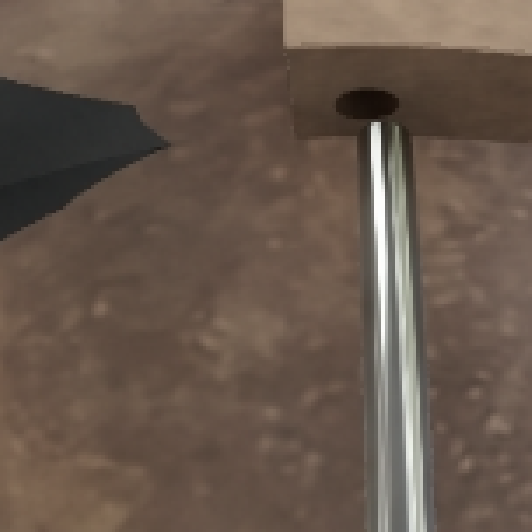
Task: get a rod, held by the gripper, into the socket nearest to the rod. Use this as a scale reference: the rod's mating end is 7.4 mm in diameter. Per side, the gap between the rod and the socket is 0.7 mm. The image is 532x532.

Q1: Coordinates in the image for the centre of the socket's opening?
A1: [367, 104]
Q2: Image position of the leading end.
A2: [383, 134]
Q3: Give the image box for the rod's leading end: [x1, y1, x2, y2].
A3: [356, 116, 411, 150]
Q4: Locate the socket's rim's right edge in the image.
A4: [400, 103]
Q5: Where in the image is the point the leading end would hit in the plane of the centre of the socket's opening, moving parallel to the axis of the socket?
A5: [382, 109]
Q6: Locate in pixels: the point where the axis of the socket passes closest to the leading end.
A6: [368, 129]
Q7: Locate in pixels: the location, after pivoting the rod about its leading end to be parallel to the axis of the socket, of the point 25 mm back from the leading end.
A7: [391, 277]
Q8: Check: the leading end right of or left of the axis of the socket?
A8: right
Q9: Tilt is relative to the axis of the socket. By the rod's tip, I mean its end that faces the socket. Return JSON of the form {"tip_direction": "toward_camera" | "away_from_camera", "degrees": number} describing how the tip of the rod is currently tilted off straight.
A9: {"tip_direction": "away_from_camera", "degrees": 15}
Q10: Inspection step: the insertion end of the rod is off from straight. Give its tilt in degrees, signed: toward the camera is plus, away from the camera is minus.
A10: -15°
